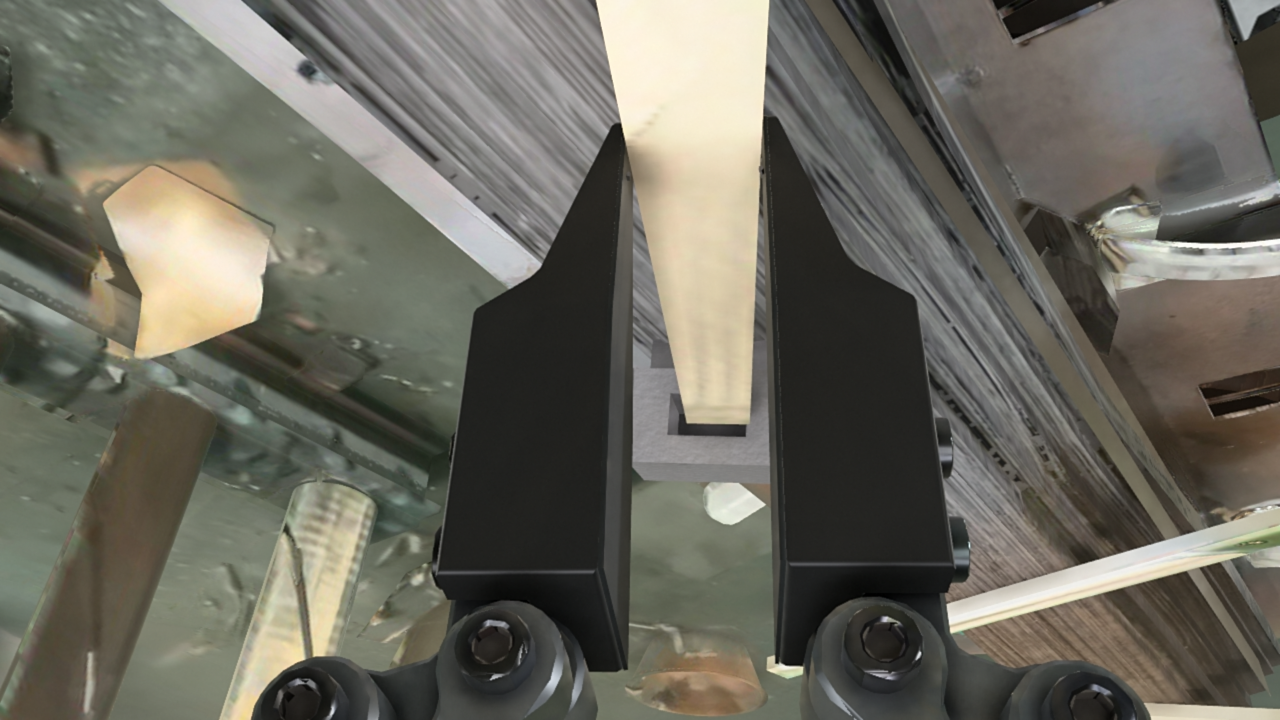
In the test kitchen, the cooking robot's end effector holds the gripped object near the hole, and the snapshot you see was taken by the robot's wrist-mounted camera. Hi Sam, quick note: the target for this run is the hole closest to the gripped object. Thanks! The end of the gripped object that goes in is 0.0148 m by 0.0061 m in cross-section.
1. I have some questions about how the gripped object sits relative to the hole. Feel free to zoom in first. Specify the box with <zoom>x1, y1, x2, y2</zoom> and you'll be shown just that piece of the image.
<zoom>590, 330, 760, 500</zoom>
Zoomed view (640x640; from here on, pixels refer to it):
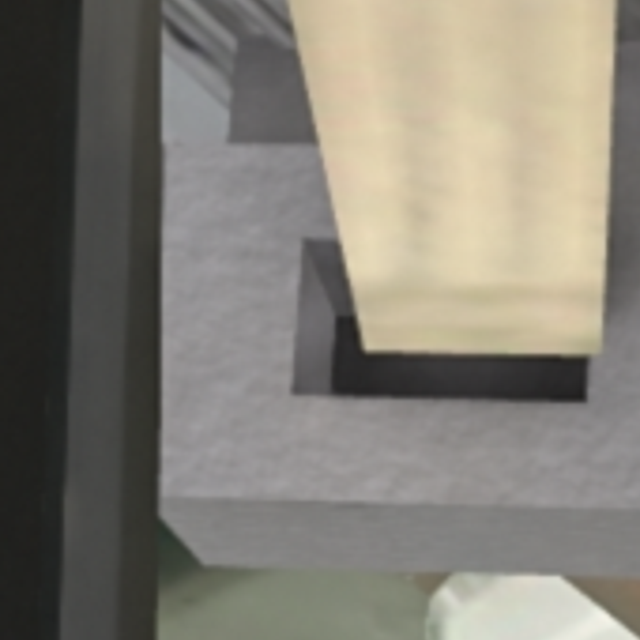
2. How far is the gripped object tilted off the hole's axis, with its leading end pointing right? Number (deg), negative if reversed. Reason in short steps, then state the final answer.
Leading end at (485, 305)
50 mm back along its center line: (471, 79)
If it were straight, that would be at (446, 123)
The difference has a component of 26.1 px right
At about 20.24 px/mm, that's 26.1 / 20.24 = 1.3 mm
Its back end leans asin(1.3 / 50) = 1° that way, so its leading end points left
Final answer: -1
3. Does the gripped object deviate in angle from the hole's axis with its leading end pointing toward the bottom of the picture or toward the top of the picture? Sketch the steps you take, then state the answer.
Leading end at (485, 305)
50 mm back along its center line: (471, 79)
If it were straight, that would be at (446, 123)
The difference has a component of 43.6 px toward the top of the picture
At about 19.67 px/mm, that's 43.6 / 19.67 = 2.2 mm
Its back end leans asin(2.2 / 50) = 3° that way, so its leading end points toward the bottom of the picture
Final answer: Down
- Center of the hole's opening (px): (443, 320)
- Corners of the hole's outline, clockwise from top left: (296, 238), (595, 244), (592, 403), (290, 396)
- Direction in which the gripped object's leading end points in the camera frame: [0.08, 0.27, 0.96]
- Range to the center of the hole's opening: 25.1 cm
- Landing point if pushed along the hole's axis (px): (487, 313)
